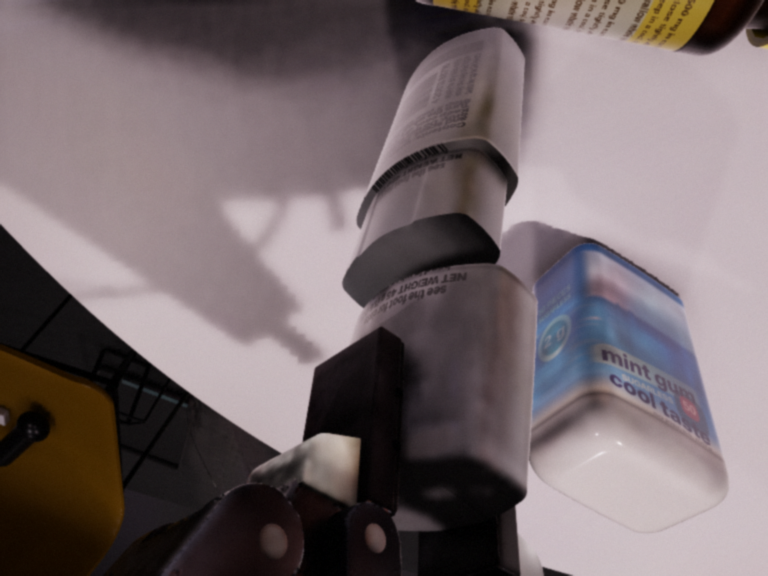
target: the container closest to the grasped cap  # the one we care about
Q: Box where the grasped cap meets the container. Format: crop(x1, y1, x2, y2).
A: crop(200, 106, 670, 576)
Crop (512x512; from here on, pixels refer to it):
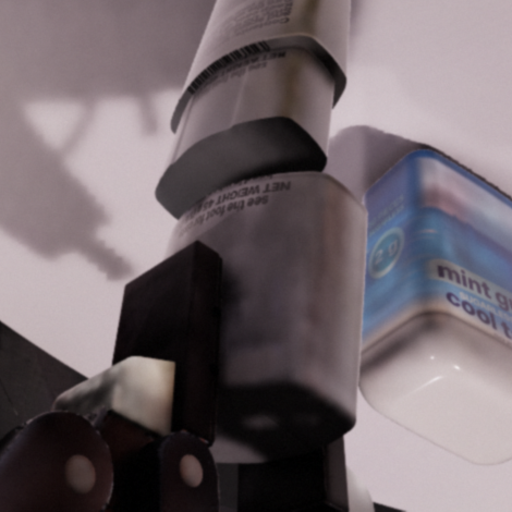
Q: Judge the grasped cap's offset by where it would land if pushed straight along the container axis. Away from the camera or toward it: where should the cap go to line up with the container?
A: Toward it
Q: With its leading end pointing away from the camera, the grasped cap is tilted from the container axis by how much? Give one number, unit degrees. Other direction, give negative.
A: -6
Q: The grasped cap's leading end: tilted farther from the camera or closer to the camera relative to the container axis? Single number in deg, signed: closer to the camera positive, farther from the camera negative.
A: 6
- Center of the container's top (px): [236, 180]
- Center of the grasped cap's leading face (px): [262, 228]
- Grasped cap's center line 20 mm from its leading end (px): [250, 306]
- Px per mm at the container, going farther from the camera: 3.4
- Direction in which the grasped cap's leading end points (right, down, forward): [0.18, -0.76, 0.63]
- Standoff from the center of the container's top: 5.4 mm
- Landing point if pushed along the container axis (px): [265, 211]
